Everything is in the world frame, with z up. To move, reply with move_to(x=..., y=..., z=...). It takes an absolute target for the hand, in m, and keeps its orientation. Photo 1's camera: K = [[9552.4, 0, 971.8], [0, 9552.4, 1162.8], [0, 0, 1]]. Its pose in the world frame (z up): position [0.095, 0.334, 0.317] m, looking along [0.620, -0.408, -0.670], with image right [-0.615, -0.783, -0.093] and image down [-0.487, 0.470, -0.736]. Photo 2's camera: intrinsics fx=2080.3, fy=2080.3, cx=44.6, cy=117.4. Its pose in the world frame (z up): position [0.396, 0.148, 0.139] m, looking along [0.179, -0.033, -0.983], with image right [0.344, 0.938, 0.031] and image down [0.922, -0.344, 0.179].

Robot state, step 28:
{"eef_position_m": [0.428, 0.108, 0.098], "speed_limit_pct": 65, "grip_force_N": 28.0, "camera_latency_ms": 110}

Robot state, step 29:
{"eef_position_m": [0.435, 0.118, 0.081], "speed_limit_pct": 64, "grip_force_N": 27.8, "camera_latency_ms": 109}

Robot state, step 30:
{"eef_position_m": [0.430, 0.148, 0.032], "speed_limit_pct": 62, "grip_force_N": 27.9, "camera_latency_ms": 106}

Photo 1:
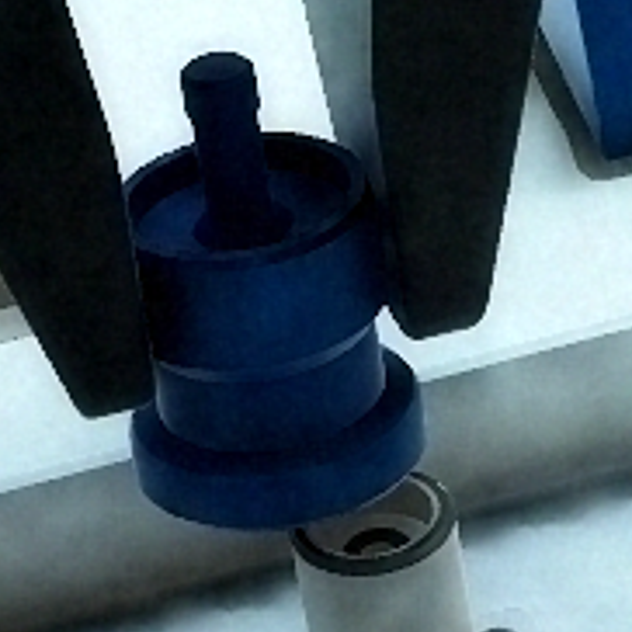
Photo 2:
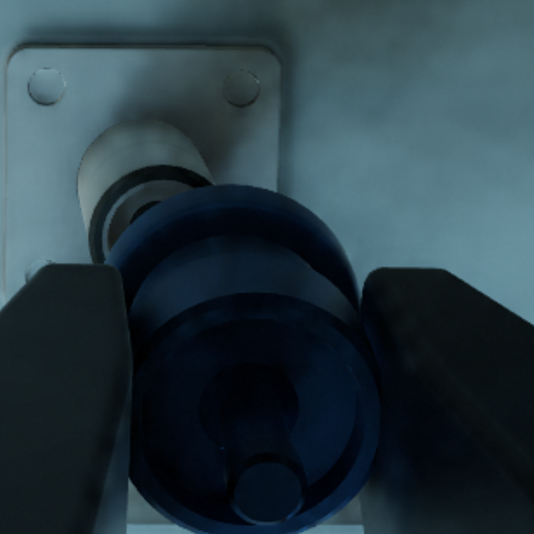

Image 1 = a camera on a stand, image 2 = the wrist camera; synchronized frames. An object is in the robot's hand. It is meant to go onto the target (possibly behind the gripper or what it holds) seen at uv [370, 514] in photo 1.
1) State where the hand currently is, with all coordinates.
[0.430, 0.148, 0.032]
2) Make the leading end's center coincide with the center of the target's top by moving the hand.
move_to(x=0.426, y=0.146, z=0.030)
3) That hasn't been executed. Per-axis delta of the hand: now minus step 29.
[-0.005, 0.030, -0.049]
